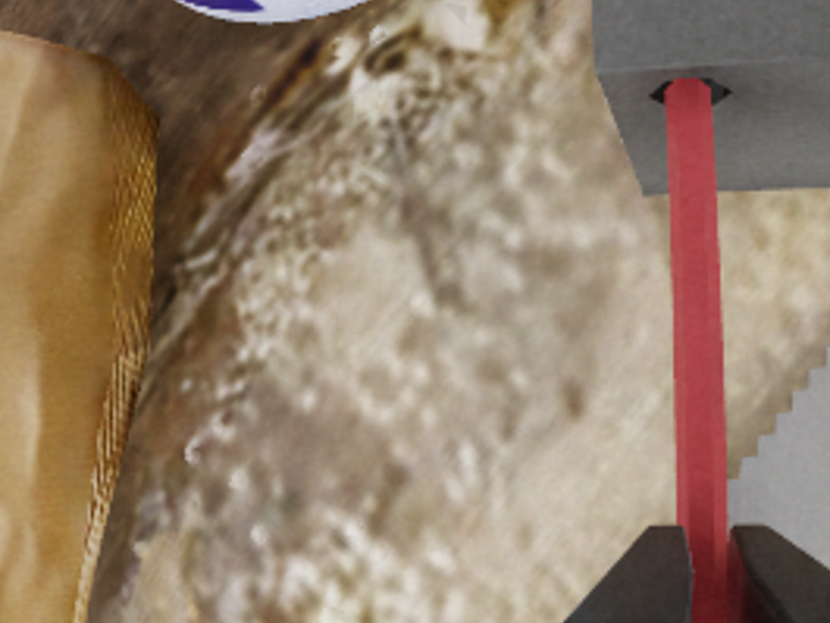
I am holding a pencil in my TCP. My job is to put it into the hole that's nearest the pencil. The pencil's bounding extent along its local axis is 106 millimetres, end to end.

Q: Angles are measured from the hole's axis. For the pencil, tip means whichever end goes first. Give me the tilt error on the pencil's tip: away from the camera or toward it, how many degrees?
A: Away from the camera, 11°

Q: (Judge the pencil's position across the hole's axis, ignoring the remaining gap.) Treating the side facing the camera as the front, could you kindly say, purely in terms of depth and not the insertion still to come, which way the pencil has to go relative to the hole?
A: Toward the back

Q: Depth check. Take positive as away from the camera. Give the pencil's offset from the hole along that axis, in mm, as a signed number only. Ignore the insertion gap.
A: -3.3

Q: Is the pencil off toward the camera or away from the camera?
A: toward the camera
